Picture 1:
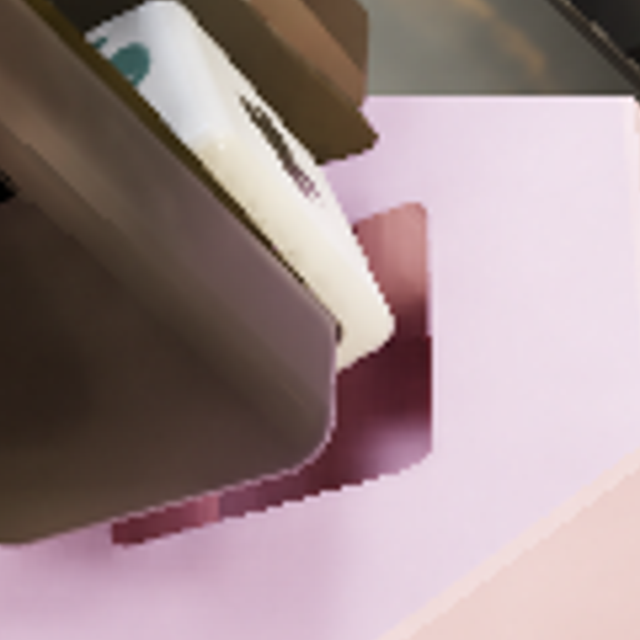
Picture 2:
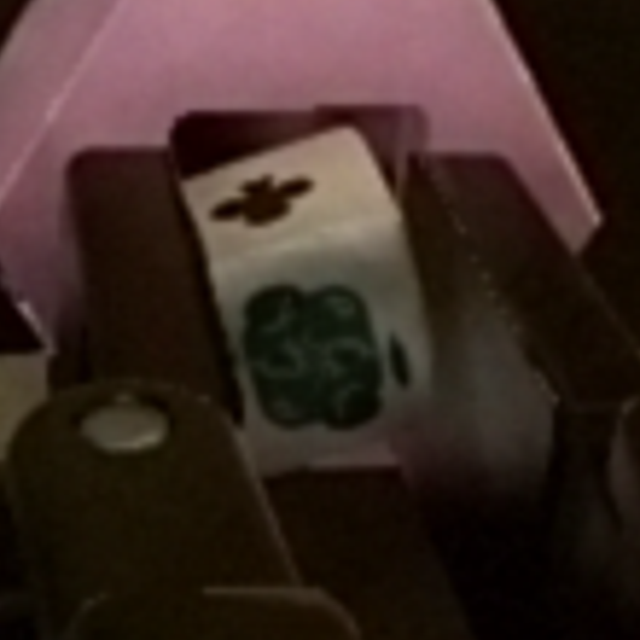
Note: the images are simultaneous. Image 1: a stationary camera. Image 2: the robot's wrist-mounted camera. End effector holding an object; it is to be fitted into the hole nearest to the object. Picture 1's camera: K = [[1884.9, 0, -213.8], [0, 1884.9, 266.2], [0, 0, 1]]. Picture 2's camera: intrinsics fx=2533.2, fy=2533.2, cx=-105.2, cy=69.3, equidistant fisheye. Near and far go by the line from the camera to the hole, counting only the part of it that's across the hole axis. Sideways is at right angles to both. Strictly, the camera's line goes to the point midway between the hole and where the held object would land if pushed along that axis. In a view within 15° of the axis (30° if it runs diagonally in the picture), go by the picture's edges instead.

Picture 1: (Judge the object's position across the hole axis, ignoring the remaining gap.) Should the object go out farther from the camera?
No

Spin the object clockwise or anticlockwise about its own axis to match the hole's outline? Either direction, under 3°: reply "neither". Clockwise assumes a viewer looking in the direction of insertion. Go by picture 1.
Clockwise

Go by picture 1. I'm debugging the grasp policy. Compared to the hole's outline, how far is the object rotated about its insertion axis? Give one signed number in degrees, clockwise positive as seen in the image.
-17.9°
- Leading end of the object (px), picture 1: [232, 331]
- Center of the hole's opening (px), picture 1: [268, 372]
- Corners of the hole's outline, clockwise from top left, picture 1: [139, 301], [435, 191], [432, 462], [99, 555]
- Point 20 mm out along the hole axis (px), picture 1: [45, 123]
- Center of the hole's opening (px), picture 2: [294, 229]
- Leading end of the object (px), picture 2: [273, 255]
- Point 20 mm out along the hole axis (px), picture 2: [343, 355]
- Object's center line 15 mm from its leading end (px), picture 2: [307, 353]
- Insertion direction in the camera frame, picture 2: [-0.01, -0.34, 0.94]
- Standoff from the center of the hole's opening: 2.0 mm
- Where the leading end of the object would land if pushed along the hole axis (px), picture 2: [269, 243]
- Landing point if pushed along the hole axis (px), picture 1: [252, 353]
